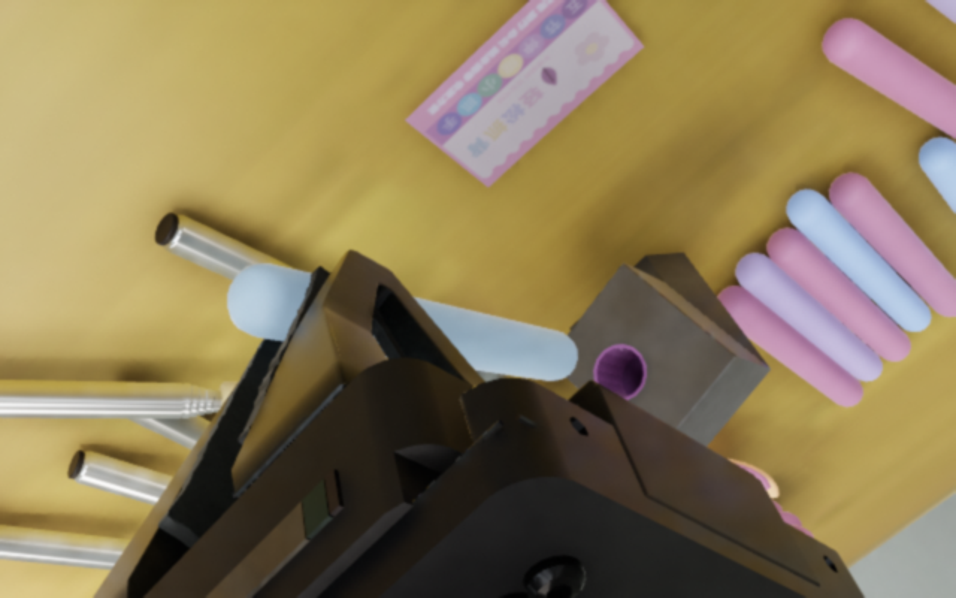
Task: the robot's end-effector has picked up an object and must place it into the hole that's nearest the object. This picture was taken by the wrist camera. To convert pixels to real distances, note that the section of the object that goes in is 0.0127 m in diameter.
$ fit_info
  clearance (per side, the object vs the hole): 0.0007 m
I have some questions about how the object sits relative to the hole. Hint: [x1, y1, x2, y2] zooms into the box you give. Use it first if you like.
[450, 210, 720, 480]
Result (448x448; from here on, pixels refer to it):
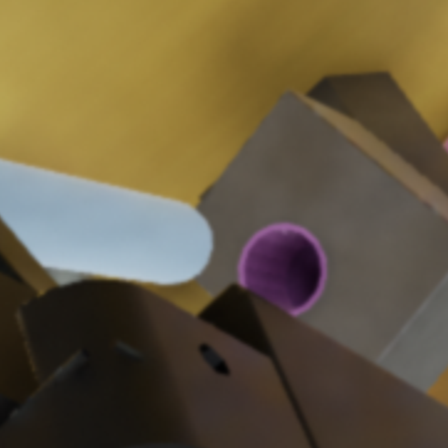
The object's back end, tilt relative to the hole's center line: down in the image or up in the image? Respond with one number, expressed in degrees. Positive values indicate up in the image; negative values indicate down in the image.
-2
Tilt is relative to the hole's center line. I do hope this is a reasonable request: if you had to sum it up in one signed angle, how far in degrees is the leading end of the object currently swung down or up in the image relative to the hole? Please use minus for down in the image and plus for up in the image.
+2°
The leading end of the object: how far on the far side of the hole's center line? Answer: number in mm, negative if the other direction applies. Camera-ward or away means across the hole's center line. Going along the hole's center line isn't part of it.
2.5
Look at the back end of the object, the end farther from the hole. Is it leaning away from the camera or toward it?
Away
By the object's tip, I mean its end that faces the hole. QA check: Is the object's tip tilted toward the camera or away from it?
The tip is tilted 3° toward the camera.
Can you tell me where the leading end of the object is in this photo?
(181, 244)
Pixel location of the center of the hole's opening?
(282, 270)
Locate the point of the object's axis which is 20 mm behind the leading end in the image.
(112, 231)
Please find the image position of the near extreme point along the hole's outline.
(320, 280)
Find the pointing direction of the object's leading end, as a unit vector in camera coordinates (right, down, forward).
[0.56, 0.14, 0.82]
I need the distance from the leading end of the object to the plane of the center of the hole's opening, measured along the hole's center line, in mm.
34.0 mm
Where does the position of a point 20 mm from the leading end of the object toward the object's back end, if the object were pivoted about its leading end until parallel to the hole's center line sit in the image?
(120, 228)
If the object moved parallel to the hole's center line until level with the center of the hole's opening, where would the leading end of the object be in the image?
(269, 266)
